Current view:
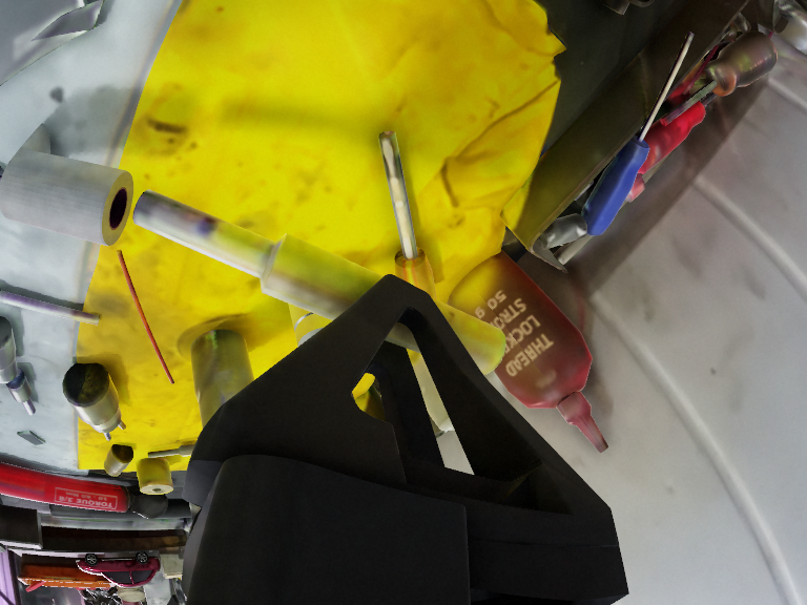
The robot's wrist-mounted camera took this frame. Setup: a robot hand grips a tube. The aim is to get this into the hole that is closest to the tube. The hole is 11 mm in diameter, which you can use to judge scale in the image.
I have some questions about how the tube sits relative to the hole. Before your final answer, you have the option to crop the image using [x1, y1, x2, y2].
[100, 100, 300, 300]
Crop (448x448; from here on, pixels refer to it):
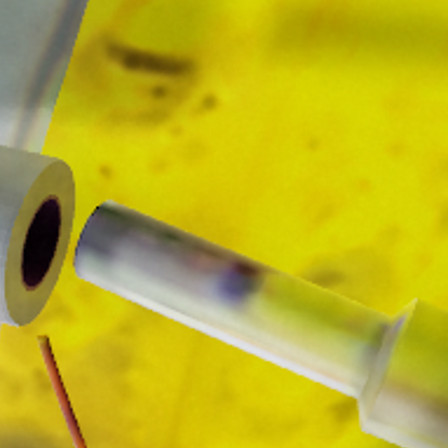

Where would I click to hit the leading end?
(91, 236)

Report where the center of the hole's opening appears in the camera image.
(41, 243)

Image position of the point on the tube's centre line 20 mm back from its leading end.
(231, 297)

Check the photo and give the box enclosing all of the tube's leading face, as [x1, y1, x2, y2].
[71, 197, 110, 275]

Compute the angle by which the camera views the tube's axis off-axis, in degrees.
71

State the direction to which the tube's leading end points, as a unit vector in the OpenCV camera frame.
[-0.84, -0.36, -0.40]

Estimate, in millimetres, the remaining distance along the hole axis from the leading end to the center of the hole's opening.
7.4 mm

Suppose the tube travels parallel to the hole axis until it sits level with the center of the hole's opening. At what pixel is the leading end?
(40, 224)

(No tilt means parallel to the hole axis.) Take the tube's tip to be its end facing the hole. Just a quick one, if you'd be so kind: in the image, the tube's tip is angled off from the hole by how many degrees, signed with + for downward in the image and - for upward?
-8°

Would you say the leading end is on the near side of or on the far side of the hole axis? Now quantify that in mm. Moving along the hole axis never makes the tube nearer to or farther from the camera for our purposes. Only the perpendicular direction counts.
2.1 mm to the near side

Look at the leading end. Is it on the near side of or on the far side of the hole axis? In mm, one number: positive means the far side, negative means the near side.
-2.1
